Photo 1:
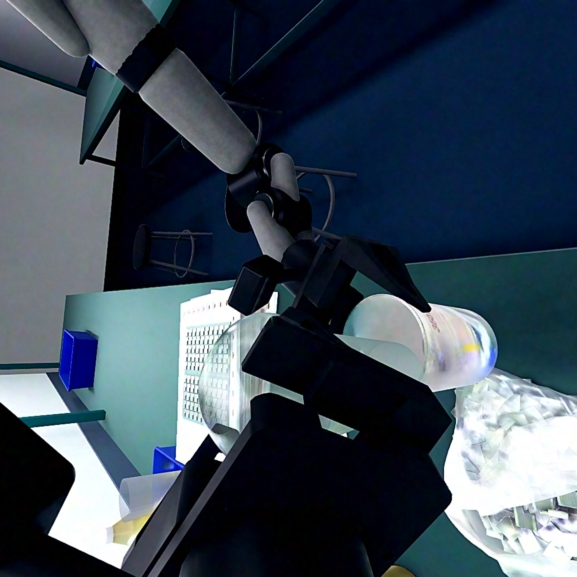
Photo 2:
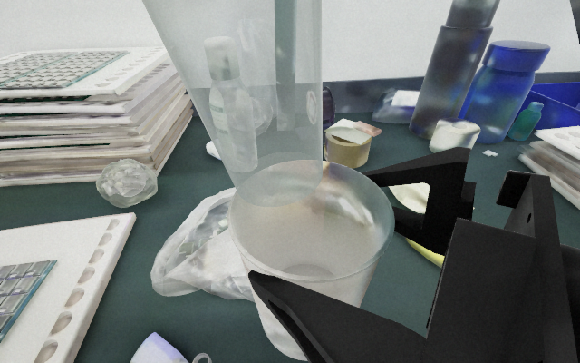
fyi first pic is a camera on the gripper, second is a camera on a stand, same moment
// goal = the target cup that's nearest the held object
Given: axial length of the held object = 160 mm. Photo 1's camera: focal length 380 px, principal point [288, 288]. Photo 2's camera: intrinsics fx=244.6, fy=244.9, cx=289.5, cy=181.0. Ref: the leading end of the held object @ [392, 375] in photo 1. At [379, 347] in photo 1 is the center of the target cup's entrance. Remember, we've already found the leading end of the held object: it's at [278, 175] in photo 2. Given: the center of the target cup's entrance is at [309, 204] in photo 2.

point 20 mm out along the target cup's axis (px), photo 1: [362, 347]
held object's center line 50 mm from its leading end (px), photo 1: [353, 380]
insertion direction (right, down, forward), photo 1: [0.80, 0.09, 0.60]
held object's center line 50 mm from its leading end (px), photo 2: [259, 92]
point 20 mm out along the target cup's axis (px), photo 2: [310, 175]
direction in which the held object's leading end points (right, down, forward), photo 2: [0.16, 0.76, 0.63]
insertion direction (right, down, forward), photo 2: [0.03, 0.78, 0.63]
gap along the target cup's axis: 4.3 mm
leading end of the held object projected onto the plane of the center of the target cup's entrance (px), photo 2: [279, 181]
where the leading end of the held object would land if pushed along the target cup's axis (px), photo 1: [395, 375]
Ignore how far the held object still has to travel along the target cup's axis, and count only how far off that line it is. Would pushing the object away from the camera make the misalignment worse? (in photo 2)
Yes
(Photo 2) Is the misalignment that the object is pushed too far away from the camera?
Yes
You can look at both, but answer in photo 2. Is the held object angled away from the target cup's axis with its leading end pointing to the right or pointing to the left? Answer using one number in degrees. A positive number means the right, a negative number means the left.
7
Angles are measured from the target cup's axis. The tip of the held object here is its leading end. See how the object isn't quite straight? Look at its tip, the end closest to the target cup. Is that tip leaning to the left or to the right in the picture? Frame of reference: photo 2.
Right
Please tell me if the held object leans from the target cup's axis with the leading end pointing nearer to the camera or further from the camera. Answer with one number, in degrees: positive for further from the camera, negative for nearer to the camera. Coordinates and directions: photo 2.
0
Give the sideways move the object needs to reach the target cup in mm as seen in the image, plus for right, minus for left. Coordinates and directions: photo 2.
+16.9 mm
